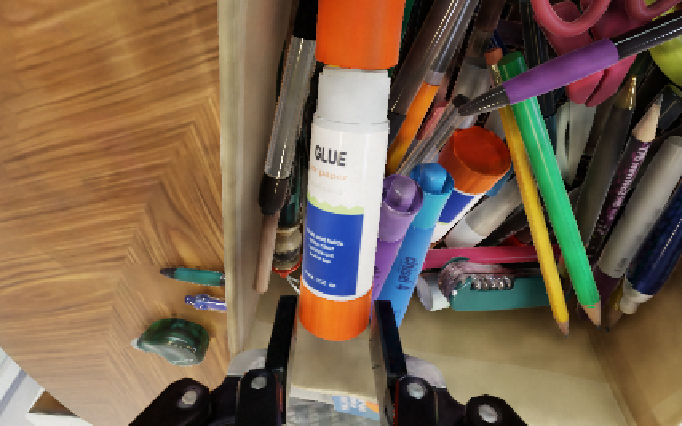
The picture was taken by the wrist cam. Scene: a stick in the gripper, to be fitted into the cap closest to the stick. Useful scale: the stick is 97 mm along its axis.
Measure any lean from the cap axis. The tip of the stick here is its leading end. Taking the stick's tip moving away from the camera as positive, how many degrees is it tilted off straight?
7.8°

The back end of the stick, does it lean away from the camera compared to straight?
No

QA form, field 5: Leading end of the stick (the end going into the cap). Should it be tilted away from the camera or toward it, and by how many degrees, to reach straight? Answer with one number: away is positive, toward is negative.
-7.8°
